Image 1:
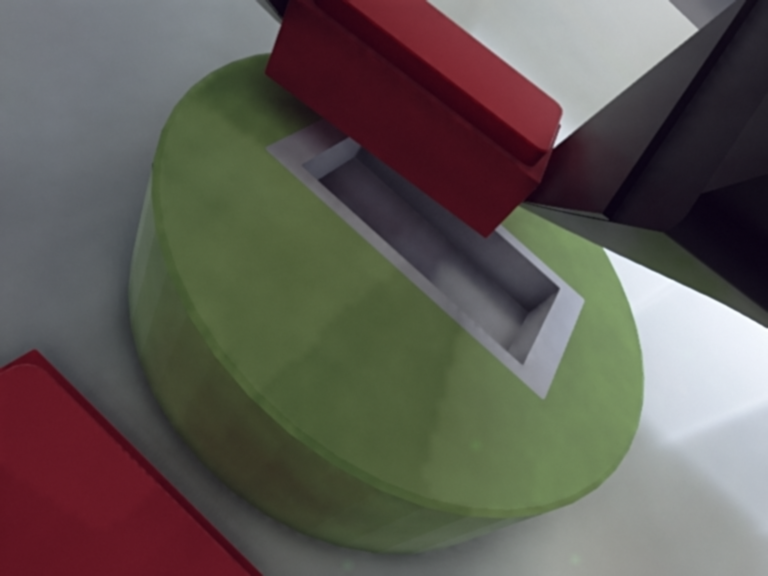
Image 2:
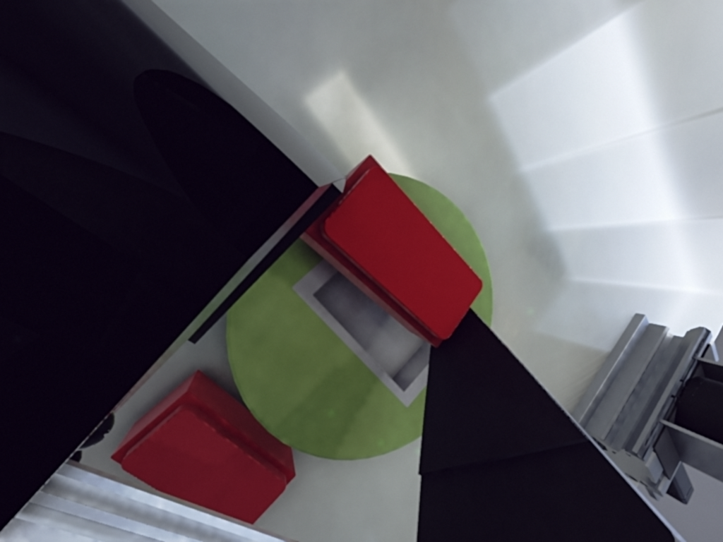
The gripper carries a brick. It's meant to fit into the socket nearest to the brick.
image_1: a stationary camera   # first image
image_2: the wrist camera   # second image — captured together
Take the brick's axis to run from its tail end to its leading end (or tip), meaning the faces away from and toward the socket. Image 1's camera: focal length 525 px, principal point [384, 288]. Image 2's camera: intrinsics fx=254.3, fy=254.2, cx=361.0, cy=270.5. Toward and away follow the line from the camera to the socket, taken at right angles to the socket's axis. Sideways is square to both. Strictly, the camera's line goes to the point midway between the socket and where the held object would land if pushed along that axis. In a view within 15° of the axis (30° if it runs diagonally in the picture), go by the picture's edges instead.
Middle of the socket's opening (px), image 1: [441, 232]
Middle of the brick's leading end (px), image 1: [401, 130]
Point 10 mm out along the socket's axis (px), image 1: [465, 204]
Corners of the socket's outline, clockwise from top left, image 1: [300, 165], [375, 122], [560, 288], [522, 365]
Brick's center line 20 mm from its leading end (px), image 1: [443, 63]
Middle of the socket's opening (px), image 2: [388, 320]
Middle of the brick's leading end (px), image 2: [382, 257]
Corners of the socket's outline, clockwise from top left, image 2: [312, 294], [370, 240], [447, 341], [403, 392]
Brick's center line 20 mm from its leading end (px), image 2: [408, 260]
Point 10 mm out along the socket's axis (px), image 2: [399, 327]
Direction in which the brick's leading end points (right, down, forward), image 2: [-0.36, -0.09, 0.93]
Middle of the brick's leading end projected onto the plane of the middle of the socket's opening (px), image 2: [377, 257]
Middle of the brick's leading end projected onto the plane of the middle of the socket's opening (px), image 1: [392, 143]
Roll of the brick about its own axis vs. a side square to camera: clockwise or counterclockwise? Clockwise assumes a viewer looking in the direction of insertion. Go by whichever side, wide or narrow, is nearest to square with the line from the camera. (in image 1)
Clockwise
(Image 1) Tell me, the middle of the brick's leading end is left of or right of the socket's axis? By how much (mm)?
Left, 23 mm
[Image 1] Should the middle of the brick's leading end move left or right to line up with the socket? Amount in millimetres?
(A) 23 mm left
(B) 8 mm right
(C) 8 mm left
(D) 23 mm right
D
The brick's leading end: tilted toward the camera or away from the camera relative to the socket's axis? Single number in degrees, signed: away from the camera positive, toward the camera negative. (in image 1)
1
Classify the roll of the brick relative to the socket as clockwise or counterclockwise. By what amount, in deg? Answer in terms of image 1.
Counterclockwise, 8°
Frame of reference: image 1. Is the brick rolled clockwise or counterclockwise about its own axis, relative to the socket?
Counterclockwise
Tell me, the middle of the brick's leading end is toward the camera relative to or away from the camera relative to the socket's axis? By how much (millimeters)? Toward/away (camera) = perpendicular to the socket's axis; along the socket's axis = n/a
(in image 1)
Away, 17 mm
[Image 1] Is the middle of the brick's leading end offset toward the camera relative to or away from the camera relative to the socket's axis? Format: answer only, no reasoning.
Away
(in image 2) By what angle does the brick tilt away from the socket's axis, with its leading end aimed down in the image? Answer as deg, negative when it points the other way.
-1
